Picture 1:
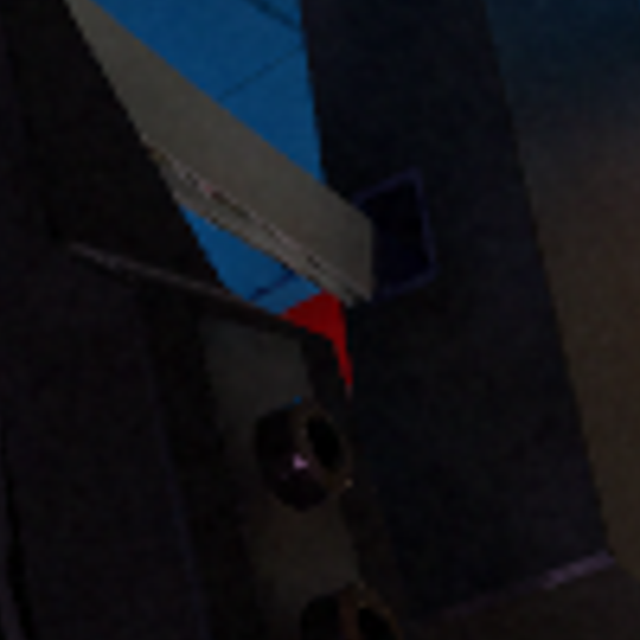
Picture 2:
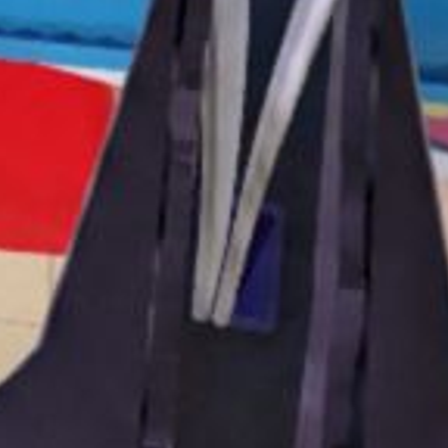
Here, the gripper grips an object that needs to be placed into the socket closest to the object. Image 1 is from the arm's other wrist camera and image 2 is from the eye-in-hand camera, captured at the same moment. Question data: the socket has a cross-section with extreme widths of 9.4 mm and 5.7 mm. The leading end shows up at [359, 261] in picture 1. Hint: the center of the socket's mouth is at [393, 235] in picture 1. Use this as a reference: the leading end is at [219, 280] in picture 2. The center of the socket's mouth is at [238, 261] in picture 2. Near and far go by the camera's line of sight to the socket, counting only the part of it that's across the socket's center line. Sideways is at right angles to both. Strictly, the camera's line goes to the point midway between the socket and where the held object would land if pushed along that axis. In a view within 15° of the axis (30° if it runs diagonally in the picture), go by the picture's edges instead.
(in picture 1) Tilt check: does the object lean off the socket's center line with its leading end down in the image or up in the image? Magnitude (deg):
4 degrees up
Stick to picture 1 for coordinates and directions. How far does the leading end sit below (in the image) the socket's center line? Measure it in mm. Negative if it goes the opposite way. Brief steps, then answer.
Leading end at [359, 261], socket at [393, 235]
Gap along the axis ≈ 3.4 mm
Pushed straight in, it lands at [380, 279]
Its miss has a component of 42.0 px down in the image
Scale that way ≈ 11.79 px/mm
Offset = 42.0 / 11.79 = 3.6 mm
=> 3.6
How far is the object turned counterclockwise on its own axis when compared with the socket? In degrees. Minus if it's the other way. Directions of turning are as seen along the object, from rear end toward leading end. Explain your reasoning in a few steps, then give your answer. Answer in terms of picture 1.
Across its leading end, its midline runs from [358, 222] to [360, 302]
Matched to the socket, that would run from [354, 224] to [364, 300]
So it's rolled about 7° clockwise
=> -7
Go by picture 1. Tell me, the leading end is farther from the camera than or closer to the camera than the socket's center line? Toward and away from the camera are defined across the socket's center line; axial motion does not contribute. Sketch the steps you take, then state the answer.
Picture 1: leading end at [359, 261], socket at [393, 235]
Picture 2: leading end at [219, 280], socket at [238, 261]
Let g be the gap along the axis, d the offset away from picture 1's camera, and s the offset downward in picture 1
s ≈ 3.6 mm
In picture 1 it looks 0.8 mm out along the axis: 0.66 g + 0.75 d - 0.01 s = 0.8
In picture 2 it looks -0.7 mm across the axis (right is positive): -0.79 d - 0.62 s = -0.7
Solving: g = 3.5 mm, d = -1.9 mm
=> closer
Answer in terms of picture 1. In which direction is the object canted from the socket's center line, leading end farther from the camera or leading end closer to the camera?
closer
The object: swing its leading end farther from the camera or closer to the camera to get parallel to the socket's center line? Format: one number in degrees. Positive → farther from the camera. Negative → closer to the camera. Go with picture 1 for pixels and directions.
5
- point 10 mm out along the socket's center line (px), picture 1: [331, 181]
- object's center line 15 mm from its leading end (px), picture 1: [242, 182]
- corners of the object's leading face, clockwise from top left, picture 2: [210, 235], [247, 243], [227, 328], [190, 319]
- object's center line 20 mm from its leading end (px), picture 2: [242, 154]
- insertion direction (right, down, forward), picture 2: [-0.14, 0.45, 0.88]
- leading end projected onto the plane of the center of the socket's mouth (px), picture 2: [211, 297]
